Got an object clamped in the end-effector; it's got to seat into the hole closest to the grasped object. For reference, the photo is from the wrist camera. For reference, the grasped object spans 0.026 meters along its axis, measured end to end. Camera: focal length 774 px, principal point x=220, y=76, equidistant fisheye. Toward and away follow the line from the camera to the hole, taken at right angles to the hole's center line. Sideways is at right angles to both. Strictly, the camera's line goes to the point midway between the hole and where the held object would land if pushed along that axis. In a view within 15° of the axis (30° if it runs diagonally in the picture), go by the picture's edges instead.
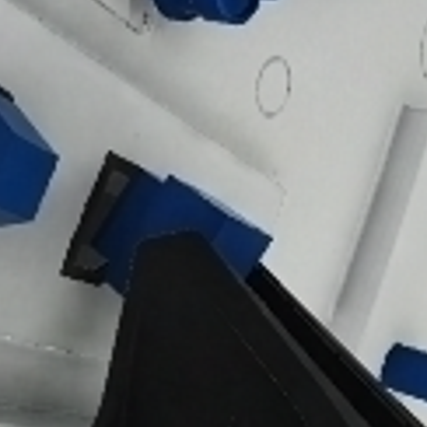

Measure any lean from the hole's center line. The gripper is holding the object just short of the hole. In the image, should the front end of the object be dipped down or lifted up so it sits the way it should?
down
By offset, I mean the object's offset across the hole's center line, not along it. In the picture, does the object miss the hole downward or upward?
It misses upward in the picture.
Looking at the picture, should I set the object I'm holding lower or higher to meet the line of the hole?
lower
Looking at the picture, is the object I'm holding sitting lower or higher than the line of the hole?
higher
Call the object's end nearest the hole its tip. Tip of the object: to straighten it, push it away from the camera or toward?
Toward
